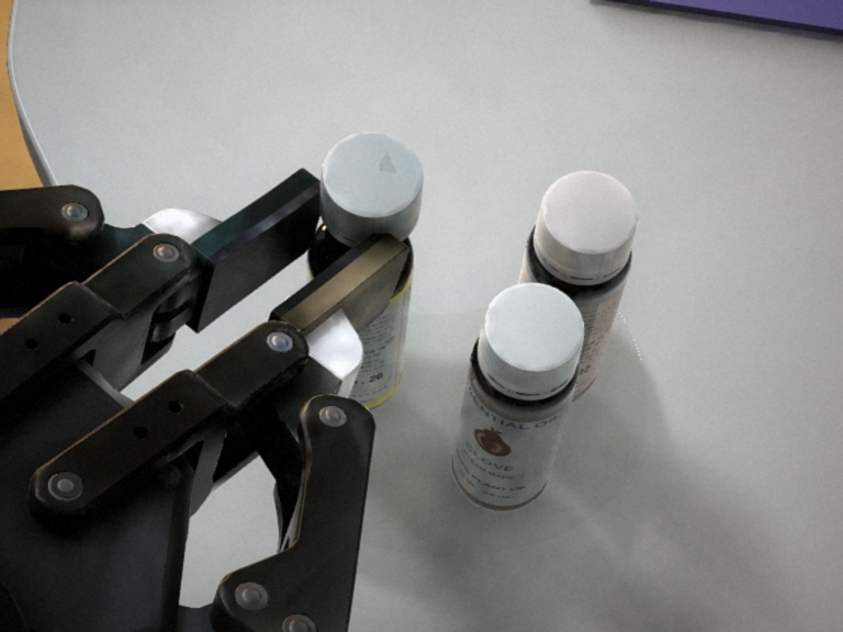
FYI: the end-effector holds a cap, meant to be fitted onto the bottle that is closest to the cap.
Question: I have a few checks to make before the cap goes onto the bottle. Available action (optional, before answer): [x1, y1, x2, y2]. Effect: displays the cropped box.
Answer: [290, 130, 440, 280]
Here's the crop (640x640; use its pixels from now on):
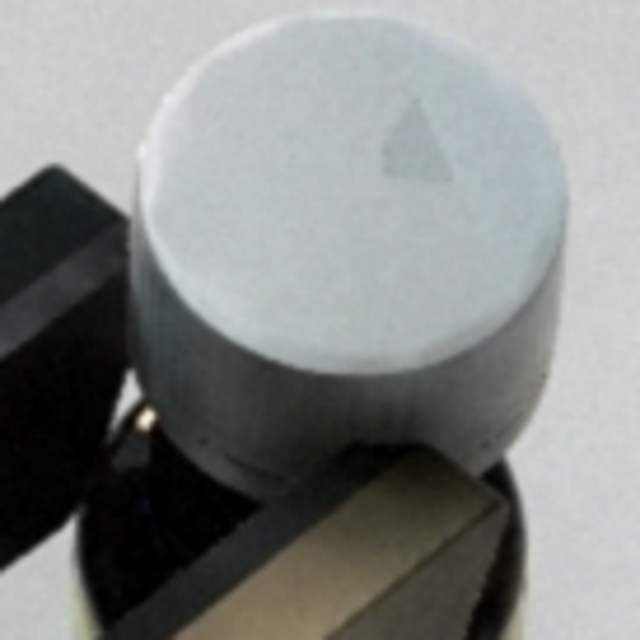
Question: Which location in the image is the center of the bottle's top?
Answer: [307, 448]
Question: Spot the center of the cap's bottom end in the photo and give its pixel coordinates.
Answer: [340, 328]
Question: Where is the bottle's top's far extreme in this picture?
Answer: [315, 310]
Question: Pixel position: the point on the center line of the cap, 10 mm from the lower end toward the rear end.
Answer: [349, 227]
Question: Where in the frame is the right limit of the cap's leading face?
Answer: [555, 343]
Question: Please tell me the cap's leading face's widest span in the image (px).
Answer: 431
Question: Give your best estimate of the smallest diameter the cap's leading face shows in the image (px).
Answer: 373
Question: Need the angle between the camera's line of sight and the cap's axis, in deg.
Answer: 30
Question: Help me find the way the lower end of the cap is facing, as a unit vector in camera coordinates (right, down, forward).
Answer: [-0.07, 0.44, 0.89]
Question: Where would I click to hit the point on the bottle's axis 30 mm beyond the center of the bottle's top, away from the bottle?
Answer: [325, 138]
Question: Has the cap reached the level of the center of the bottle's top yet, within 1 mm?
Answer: no
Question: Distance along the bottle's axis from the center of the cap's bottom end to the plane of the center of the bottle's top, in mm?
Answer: 9.3 mm
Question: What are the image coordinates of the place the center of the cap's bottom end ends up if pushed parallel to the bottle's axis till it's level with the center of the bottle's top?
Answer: [334, 420]
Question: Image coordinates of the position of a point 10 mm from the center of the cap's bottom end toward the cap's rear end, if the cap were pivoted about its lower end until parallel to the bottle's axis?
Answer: [347, 225]
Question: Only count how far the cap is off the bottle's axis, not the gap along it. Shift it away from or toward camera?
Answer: Toward
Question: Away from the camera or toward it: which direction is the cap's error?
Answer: Away from the camera.
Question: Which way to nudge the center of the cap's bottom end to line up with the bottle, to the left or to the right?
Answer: left
